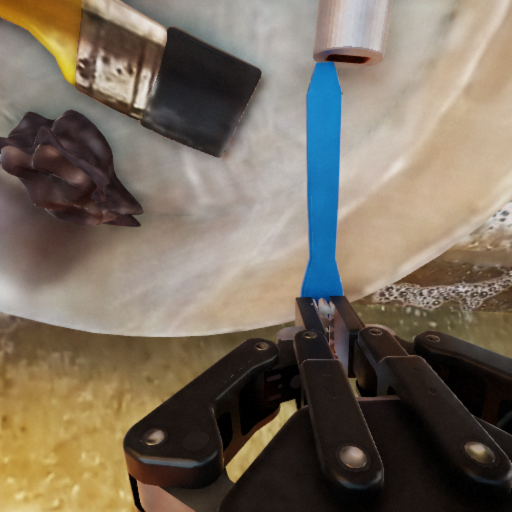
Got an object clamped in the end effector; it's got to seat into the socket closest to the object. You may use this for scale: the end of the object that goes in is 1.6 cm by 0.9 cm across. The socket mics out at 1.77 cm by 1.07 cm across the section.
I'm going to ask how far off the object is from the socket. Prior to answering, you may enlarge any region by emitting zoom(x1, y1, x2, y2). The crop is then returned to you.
zoom(240, 10, 430, 200)
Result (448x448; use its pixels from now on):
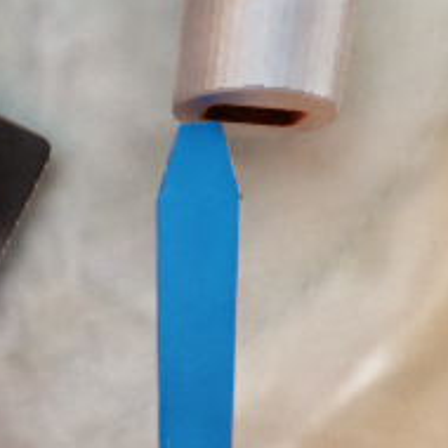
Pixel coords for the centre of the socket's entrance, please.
(253, 115)
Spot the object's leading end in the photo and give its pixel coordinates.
(198, 127)
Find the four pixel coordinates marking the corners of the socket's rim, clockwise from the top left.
(212, 103), (309, 111), (290, 127), (199, 119)
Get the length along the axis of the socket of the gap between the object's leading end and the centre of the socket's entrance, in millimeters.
2 mm
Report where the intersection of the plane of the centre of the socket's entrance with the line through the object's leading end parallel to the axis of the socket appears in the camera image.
(199, 114)
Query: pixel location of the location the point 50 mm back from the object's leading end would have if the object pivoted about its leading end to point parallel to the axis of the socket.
(167, 397)
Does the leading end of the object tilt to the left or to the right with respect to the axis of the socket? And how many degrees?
left, 7 degrees
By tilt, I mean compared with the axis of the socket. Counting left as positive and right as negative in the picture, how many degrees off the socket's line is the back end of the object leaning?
-7°
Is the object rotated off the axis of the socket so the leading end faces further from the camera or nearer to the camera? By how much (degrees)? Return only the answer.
further, 3 degrees
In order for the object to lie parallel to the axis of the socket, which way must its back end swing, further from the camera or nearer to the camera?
further
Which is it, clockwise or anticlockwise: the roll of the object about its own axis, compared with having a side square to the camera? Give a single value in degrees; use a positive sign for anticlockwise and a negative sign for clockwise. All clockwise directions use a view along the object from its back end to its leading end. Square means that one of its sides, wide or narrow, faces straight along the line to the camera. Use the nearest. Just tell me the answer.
-5
